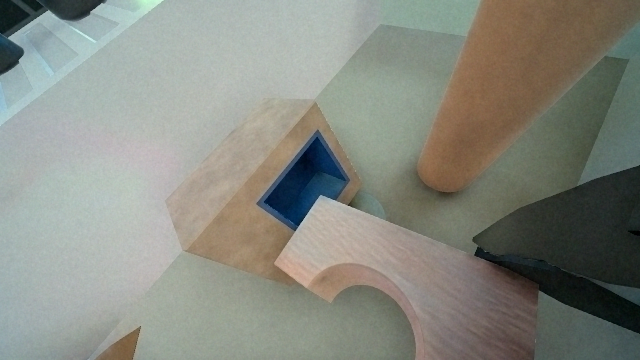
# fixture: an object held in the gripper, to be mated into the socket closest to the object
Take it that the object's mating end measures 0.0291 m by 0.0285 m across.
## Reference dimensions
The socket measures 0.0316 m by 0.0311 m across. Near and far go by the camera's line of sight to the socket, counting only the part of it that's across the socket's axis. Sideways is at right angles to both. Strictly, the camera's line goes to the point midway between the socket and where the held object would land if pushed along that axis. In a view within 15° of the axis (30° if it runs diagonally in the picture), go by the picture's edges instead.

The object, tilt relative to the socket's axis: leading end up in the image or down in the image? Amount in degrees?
7° down
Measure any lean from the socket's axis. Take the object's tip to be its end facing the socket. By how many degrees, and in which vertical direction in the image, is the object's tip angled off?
7° down
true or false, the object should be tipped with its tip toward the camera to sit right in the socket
false
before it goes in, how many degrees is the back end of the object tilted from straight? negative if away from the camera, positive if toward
-9°
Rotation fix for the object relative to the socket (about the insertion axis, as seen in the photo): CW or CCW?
CCW
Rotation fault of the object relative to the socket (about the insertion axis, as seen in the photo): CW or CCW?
CW
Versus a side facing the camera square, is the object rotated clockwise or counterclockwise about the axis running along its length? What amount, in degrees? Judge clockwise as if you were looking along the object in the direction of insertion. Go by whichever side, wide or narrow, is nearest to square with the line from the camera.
10° clockwise
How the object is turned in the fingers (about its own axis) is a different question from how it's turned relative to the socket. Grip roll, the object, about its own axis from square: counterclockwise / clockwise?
Clockwise
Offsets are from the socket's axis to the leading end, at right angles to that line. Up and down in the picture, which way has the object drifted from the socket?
Down
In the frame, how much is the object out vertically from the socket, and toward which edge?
18 mm, toward the bottom edge
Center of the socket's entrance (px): (312, 189)
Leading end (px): (311, 241)
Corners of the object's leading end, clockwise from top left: (320, 194), (337, 226), (304, 283), (273, 263)
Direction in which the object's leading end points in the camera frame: [-0.80, -0.27, 0.54]
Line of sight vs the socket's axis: 46°
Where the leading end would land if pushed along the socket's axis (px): (300, 232)
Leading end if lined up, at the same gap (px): (324, 196)
